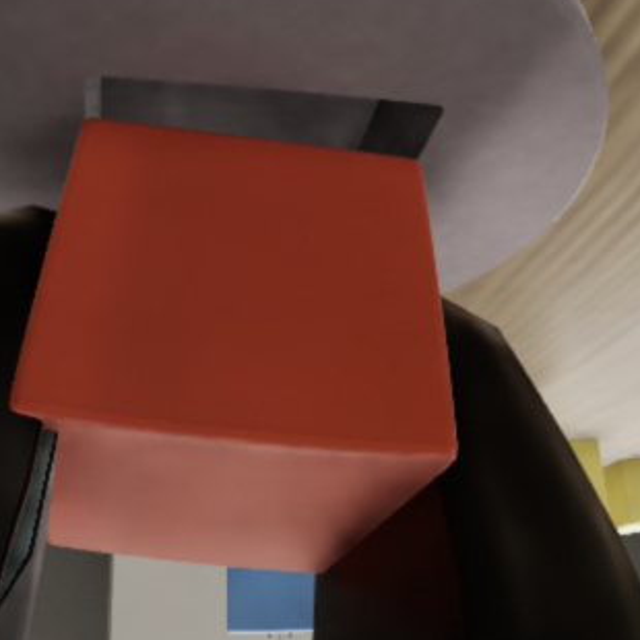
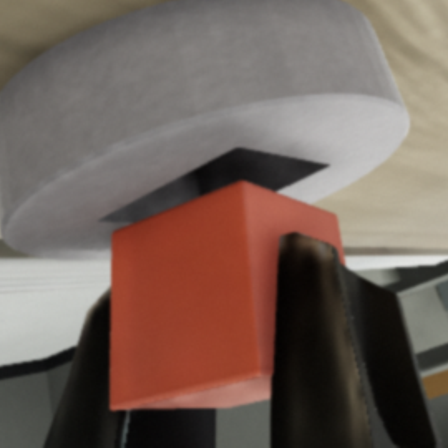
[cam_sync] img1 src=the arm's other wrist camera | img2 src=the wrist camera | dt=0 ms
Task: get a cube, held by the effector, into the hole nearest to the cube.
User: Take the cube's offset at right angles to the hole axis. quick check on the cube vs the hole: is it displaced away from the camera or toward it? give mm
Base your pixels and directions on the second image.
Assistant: away from the camera, 1.7 mm
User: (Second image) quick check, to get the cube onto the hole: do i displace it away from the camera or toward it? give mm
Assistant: toward the camera, 1.7 mm
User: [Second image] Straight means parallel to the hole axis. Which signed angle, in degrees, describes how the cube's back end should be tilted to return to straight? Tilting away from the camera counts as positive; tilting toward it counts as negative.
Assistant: +5°
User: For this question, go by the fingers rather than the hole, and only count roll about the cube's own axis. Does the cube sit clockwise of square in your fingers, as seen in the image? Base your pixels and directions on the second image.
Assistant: No
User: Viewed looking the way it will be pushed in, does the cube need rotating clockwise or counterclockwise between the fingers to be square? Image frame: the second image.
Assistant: clockwise
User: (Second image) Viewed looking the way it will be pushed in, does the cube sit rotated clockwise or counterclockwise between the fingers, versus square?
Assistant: counterclockwise
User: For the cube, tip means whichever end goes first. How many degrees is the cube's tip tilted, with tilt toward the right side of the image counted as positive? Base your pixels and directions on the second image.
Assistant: 9°
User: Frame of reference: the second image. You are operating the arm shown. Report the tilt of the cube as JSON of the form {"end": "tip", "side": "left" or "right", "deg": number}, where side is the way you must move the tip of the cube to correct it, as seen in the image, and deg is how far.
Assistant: {"end": "tip", "side": "left", "deg": 9}
